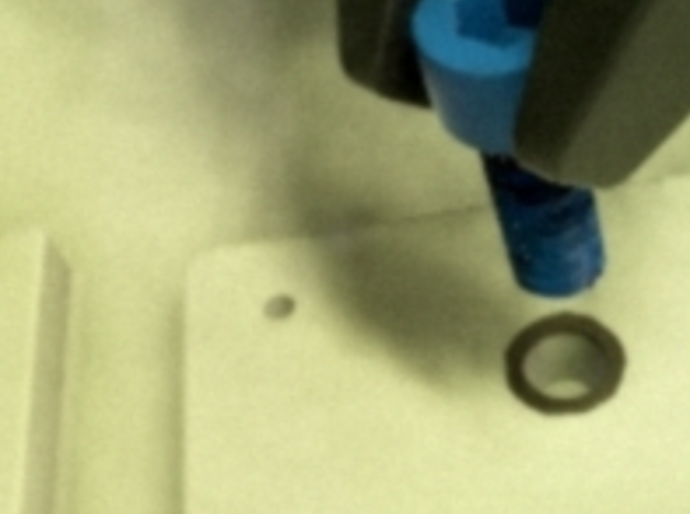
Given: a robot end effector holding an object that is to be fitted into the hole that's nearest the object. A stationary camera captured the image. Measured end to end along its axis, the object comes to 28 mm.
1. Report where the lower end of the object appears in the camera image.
(559, 265)
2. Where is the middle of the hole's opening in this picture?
(565, 362)
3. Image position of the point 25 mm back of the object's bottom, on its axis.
(509, 44)
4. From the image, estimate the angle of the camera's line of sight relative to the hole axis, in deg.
35 degrees
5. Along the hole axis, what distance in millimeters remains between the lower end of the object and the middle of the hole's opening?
20.6 mm
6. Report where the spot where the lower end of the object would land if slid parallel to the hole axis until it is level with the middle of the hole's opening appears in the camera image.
(566, 393)
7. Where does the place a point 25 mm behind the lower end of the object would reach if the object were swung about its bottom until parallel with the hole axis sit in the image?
(545, 42)
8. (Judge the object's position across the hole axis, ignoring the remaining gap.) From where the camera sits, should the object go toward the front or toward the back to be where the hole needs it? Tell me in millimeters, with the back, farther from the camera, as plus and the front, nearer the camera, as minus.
+3.8 mm
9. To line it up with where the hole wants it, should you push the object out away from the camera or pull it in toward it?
Push out
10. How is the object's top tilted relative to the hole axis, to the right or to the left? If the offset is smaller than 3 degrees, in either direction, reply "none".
Left
